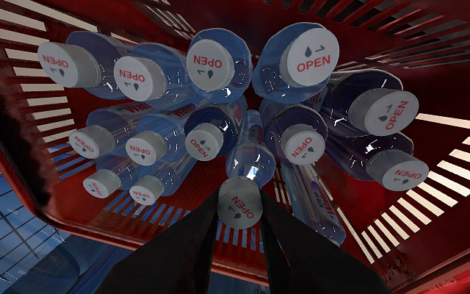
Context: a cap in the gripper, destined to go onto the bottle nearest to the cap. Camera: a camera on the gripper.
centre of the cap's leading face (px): (239, 194)
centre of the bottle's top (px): (249, 184)
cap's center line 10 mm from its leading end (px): (239, 201)
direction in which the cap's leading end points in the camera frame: [0.01, -0.22, 0.98]
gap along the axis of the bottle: 27 mm
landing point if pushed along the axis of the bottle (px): (241, 173)
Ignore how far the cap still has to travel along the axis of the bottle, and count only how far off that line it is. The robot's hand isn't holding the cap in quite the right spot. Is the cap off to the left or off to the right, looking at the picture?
It's off to the left.
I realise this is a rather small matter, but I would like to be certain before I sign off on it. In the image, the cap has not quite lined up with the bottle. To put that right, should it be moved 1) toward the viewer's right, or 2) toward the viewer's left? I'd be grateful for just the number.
1
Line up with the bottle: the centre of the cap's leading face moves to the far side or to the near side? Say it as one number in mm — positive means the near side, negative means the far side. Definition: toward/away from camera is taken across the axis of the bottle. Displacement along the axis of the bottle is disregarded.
-12
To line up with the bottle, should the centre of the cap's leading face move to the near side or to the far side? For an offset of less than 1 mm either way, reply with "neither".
far side
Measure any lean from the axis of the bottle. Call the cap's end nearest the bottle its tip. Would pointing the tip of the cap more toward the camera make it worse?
No
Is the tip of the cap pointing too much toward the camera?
No
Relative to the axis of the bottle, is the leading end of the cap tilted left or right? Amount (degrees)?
left, 6°
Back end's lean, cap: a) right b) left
a
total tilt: 15°
